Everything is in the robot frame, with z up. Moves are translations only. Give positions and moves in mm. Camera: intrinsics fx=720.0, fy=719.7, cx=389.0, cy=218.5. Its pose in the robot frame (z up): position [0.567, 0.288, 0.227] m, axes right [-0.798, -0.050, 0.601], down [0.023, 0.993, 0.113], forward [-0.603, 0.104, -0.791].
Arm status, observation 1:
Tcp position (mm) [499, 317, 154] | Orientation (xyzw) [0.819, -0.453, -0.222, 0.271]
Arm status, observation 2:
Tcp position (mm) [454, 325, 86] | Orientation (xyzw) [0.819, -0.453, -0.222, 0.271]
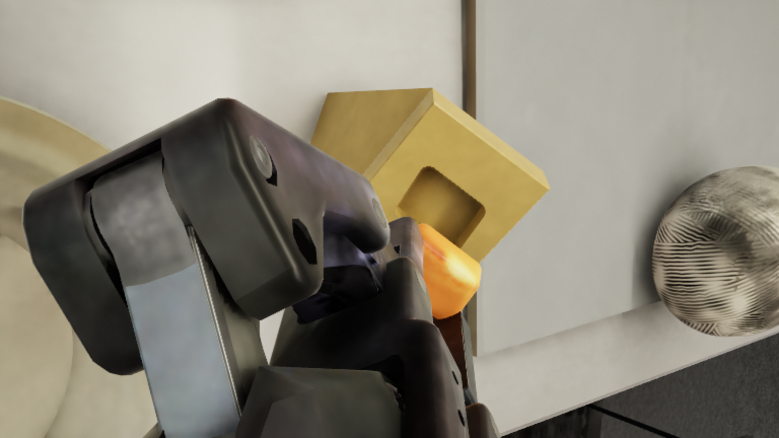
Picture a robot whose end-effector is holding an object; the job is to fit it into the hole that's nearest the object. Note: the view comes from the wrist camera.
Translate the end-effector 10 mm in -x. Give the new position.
[444, 325, 86]

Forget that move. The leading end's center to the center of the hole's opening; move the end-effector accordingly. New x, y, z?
[434, 314, 63]
